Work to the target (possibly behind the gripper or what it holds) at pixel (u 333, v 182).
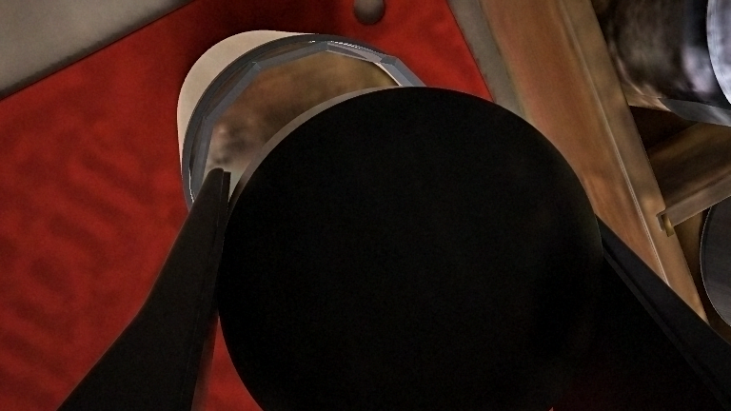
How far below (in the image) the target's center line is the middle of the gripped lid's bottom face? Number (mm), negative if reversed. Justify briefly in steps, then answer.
Leading end at x=399, y=266, target at x=333, y=182
Gap along the axis ≈ 21.7 mm
Pushed straight on, it lands at x=364, y=233
Its miss has a component of 52.2 px toward the bottom of the picture
Scale that way ≈ 5.99 px/mm
Offset = 52.2 / 5.99 = 8.7 mm
Final answer: 8.7
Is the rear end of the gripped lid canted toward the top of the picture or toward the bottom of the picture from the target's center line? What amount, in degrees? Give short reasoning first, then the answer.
Leading end at x=399, y=266
10 mm back along its center line: x=415, y=282
If it were straight, that would be at x=419, y=286
The difference has a component of 4.3 px toward the top of the picture
At about 7.45 px/mm, that's 4.3 / 7.45 = 0.6 mm
Its rear end leans asin(0.6 / 10) = 3° that way, so its leading end points toward the bottom of the picture
Final answer: Up, 3°
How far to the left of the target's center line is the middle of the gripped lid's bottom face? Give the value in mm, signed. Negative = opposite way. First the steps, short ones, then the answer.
Leading end at x=399, y=266, target at x=333, y=182
Gap along the axis ≈ 21.7 mm
Pushed straight on, it lands at x=364, y=233
Its miss has a component of 31.6 px right
Scale that way ≈ 5.99 px/mm
Offset = 31.6 / 5.99 = 5.3 mm
Final answer: -5.3
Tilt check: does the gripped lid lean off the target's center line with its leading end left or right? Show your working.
Leading end at x=399, y=266
10 mm back along its center line: x=415, y=282
If it were straight, that would be at x=419, y=286
The difference has a component of 3.9 px left
At about 7.45 px/mm, that's 3.9 / 7.45 = 0.5 mm
Its rear end leans asin(0.5 / 10) = 3° that way, so its leading end points right
Final answer: Right
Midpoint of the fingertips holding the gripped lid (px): x=387, y=194
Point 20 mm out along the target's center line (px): x=359, y=205
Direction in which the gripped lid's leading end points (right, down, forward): [-0.17, -0.13, 0.98]
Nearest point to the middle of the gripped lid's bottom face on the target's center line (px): x=362, y=207
